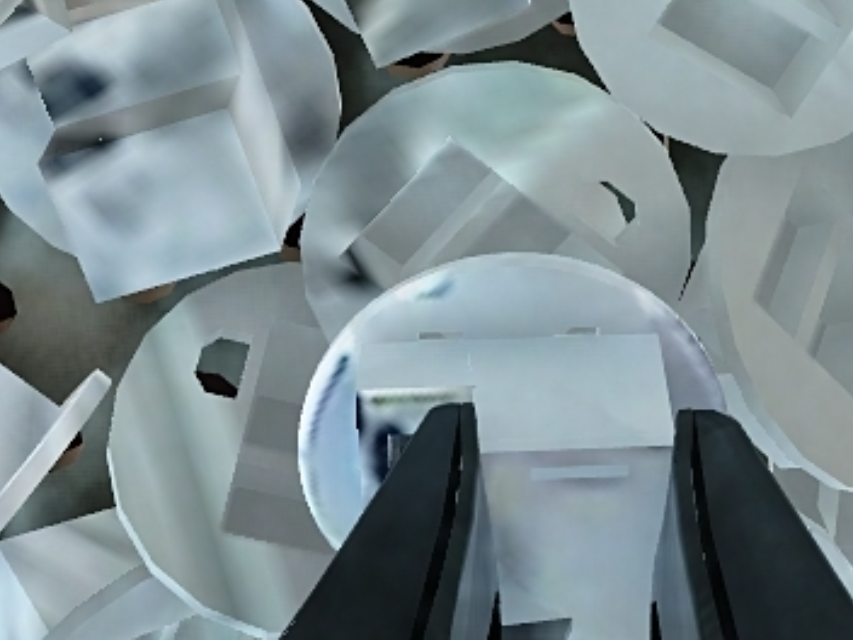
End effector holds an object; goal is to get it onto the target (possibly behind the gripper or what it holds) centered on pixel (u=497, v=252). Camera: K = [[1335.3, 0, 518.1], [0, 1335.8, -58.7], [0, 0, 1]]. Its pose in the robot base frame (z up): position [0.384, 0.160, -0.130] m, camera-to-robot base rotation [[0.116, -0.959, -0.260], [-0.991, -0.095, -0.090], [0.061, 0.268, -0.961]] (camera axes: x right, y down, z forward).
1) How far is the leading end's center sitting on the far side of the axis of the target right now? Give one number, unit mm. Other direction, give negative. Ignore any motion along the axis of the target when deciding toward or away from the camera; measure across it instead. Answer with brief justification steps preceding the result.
Leading end at (514, 431), target at (497, 252)
Gap along the axis ≈ 10.8 mm
Pushed straight on, it lands at (507, 354)
Its miss has a component of 103.2 px farther from the camera
Scale that way ≈ 10.32 px/mm
Offset = 103.2 / 10.32 = 10.0 mm
Answer: 10.0

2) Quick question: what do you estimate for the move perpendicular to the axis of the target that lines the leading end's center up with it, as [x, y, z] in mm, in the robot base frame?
[9.8, 1.9, 0.0]

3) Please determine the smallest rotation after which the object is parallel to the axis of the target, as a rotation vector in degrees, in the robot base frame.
[2, 0, 0]

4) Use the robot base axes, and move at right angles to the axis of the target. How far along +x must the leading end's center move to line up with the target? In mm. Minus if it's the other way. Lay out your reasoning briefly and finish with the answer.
Move right ≈ 0.0 mm, along [0.20, -0.98, 0.00]
Move farther from the camera ≈ -10.0 mm, along [-0.98, -0.20, 0.00]
x: 0.0 × 0.2 + -10.0 × -0.98 = 9.8 mm
Answer: 9.8

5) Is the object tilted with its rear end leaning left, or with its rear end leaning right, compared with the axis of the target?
Left

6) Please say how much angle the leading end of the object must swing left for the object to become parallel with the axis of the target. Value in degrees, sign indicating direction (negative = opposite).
2

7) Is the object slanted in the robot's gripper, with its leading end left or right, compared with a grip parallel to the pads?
Left
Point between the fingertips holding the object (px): (569, 487)
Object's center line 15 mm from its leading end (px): (521, 568)
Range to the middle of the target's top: 11.7 cm
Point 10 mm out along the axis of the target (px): (503, 315)
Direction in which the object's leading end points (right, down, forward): [-0.03, -0.27, 0.96]
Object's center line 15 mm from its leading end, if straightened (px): (527, 567)
